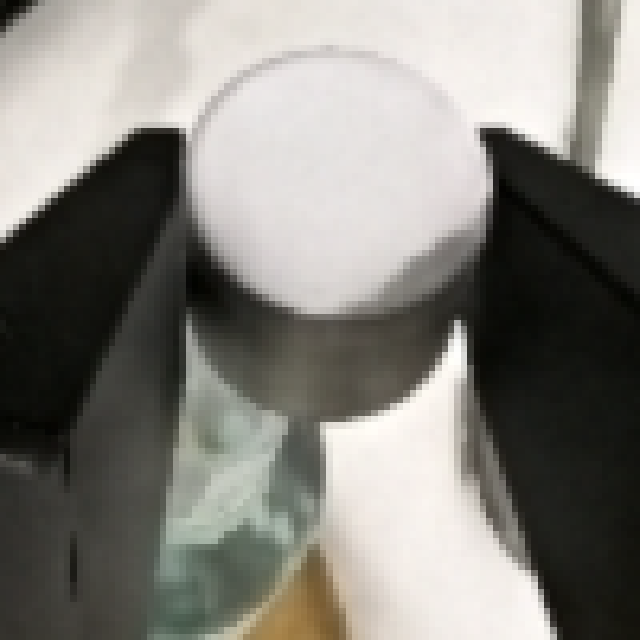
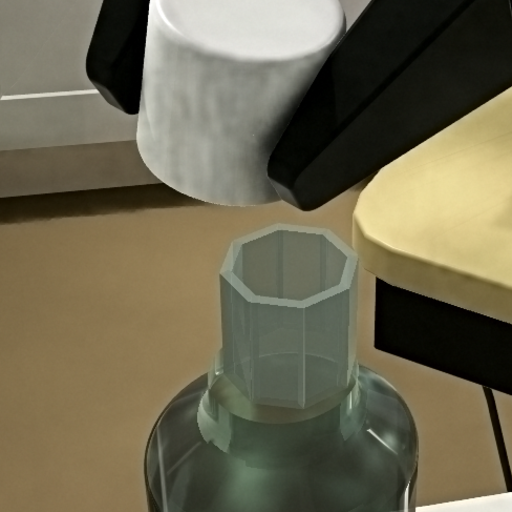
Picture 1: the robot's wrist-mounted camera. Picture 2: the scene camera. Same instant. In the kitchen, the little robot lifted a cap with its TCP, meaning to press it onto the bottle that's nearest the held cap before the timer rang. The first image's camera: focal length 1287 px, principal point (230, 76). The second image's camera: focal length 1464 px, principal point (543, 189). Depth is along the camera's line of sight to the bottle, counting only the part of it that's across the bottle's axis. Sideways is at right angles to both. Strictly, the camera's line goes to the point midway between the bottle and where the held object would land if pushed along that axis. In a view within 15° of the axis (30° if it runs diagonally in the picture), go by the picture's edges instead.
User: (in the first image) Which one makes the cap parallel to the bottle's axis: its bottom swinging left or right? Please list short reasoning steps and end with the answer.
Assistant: Bottom at (320, 291)
20 mm back along its center line: (336, 179)
If it were straight, that would be at (381, 181)
The difference has a component of 41.5 px left
At about 13.99 px/mm, that's 41.5 / 13.99 = 3.0 mm
Its tail end leans asin(3.0 / 20) = 9° that way, so its bottom points right
Answer: Left
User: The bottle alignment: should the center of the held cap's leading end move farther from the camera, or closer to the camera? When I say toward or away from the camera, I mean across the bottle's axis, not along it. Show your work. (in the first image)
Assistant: The first image: bottom at (320, 291), bottle at (209, 377)
The second image: bottom at (232, 145), bottle at (289, 264)
Let g be the gap along the axis, d the offset away from the first image's camera, and s the offset to the right in the first image
s ≈ 5.5 mm
In the first image it looks 10.3 mm out along the axis: 0.36 g + 0.93 d - 0.06 s = 10.3
In the second image it looks 14.8 mm out along the axis: 0.79 g - 0.29 d + 0.55 s = 14.8
Solving: g = 16.7 mm, d = 5.0 mm
Answer: Closer
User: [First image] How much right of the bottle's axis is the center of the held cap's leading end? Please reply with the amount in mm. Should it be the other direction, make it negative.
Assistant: 5.5
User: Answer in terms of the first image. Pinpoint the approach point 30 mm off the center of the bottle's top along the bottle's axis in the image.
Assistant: (267, 240)
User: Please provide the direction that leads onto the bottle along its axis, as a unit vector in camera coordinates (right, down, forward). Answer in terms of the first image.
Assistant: [-0.16, 0.54, 0.83]
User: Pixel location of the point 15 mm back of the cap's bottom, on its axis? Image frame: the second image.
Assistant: (245, 47)
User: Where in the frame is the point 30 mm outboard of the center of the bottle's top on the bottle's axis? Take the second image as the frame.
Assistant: (288, 64)
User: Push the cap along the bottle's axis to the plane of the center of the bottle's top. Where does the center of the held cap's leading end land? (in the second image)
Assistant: (235, 252)
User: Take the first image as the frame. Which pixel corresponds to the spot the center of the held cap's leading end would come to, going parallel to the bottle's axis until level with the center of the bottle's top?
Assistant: (282, 361)
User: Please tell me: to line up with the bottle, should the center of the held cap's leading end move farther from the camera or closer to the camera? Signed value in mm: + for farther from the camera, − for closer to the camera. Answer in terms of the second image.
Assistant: -2.8
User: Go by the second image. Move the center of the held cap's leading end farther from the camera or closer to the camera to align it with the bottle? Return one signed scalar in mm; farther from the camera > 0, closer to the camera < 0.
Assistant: -2.8
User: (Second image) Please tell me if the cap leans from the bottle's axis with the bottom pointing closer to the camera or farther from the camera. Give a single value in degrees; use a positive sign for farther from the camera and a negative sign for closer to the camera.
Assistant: 6
